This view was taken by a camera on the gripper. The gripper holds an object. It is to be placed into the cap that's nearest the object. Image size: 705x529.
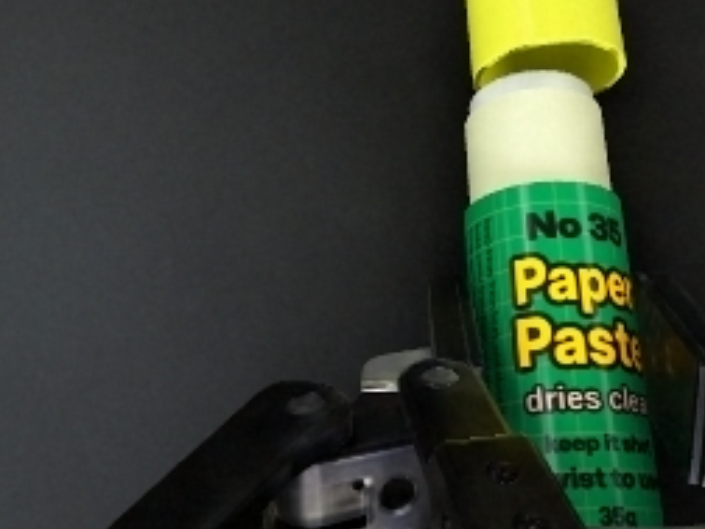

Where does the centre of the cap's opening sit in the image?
(548, 76)
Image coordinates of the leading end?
(530, 100)
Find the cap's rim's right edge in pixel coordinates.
(619, 66)
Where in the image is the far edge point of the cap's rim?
(550, 105)
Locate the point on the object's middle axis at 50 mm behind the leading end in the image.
(553, 340)
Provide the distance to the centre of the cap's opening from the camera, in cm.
18.5 cm
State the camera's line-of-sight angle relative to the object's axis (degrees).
61°
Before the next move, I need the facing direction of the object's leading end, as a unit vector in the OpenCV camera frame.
[-0.02, -0.93, 0.37]
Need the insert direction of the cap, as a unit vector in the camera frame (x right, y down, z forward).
[-0.04, -0.95, 0.30]
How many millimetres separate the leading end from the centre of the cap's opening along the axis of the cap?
3.9 mm
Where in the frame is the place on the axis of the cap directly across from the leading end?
(550, 94)
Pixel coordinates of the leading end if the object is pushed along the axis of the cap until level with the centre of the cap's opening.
(528, 83)
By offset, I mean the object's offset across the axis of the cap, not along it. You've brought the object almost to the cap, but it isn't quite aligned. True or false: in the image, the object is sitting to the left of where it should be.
True
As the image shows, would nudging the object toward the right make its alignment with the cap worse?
No
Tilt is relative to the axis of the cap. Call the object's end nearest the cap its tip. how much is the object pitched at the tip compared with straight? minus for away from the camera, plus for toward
-4°
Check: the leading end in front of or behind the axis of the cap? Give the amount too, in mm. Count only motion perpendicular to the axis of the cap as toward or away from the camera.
Behind, 1.7 mm
